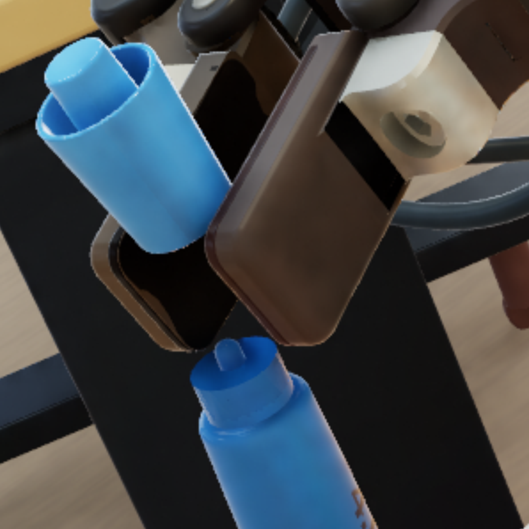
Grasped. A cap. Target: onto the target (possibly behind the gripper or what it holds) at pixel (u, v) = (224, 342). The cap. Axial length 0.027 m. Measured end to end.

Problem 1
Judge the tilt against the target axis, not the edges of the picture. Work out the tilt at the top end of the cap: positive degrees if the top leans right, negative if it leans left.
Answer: -10.7°
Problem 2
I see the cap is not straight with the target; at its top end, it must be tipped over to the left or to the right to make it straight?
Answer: It must be tipped to the right.
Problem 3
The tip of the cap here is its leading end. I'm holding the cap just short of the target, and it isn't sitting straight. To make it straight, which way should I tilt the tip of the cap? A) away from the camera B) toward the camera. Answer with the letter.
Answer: B
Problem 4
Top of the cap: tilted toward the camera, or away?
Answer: Toward
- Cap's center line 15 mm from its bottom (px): [125, 131]
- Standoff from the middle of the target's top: 19 mm
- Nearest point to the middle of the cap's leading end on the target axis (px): [169, 221]
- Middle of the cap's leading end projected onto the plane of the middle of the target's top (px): [240, 336]
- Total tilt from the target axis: 11.7 deg
